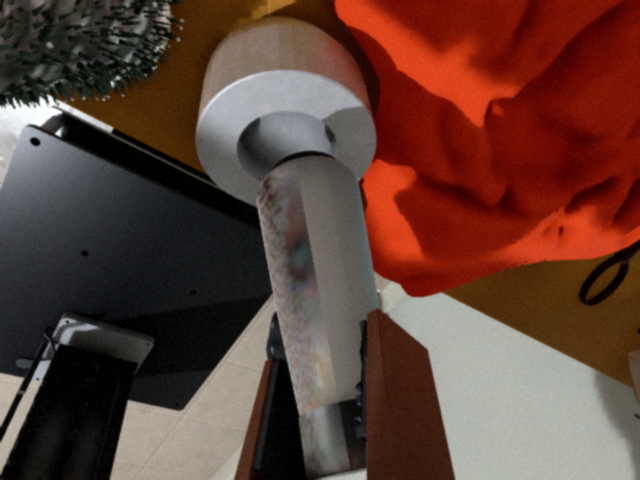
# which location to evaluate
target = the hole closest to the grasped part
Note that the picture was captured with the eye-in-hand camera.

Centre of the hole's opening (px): (287, 152)
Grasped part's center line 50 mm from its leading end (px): (323, 282)
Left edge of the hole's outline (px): (237, 155)
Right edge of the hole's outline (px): (337, 150)
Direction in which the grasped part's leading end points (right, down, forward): [-0.16, -0.86, 0.49]
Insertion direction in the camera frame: [-0.07, -0.81, 0.58]
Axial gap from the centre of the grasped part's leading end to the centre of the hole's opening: 24.3 mm
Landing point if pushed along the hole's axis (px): (302, 138)
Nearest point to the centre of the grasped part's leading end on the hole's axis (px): (289, 190)
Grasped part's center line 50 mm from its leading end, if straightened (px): (312, 277)
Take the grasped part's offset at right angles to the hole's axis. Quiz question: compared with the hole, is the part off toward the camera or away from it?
Toward it
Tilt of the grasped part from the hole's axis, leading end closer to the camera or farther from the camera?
Closer
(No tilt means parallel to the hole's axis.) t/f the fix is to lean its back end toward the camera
true
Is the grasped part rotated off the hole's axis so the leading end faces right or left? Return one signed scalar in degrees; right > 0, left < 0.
-5
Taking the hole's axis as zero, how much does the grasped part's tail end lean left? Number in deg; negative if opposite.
-5
